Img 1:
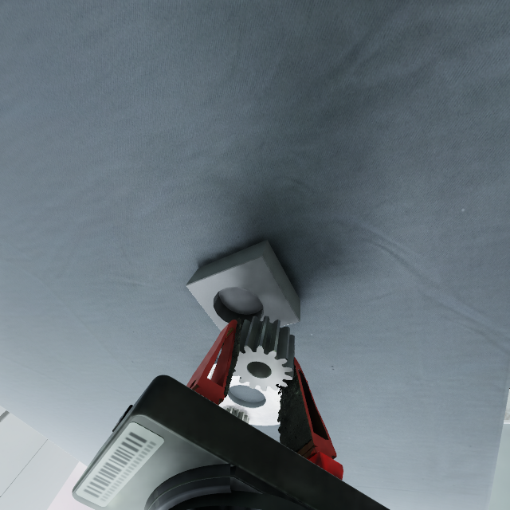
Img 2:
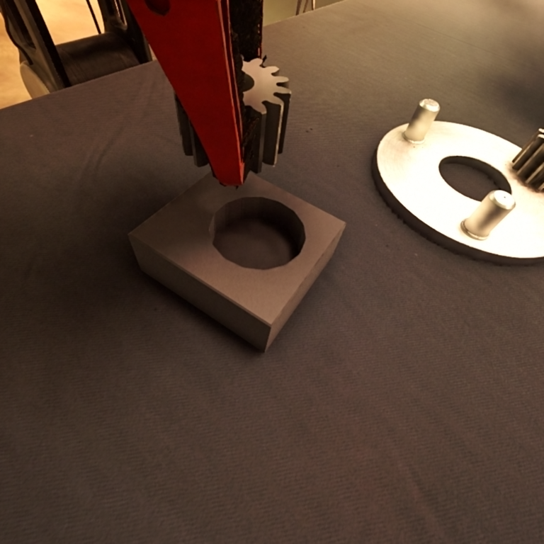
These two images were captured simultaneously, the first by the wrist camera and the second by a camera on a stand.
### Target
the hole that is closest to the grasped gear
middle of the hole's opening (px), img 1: [238, 307]
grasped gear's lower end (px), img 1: [265, 337]
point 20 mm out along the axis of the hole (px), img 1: [231, 325]
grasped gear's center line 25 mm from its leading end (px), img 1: [259, 369]
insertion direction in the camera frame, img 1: [0.18, -0.48, 0.86]
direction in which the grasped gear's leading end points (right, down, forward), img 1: [0.19, -0.46, 0.87]
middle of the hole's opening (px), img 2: [258, 230]
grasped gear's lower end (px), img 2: [233, 143]
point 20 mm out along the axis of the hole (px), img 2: [262, 196]
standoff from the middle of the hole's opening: 27.1 mm
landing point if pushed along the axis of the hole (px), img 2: [232, 192]
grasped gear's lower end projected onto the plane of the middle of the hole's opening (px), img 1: [269, 311]

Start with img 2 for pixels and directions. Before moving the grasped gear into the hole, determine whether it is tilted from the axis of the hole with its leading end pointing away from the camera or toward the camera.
away

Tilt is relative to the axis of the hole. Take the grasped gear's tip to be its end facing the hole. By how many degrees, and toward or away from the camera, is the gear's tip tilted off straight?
2 degrees, away from the camera.

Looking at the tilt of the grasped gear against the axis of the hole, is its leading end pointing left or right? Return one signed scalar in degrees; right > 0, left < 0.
+1

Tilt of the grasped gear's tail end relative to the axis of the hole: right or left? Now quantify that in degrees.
left, 1°

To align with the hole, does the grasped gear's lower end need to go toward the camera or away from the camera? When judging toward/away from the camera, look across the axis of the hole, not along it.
toward

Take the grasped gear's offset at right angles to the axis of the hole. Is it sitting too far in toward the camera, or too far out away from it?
Too far out away from it

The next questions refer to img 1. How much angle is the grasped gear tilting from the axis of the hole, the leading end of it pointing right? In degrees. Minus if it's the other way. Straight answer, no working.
+1

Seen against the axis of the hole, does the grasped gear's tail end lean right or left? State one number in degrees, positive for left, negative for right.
+1
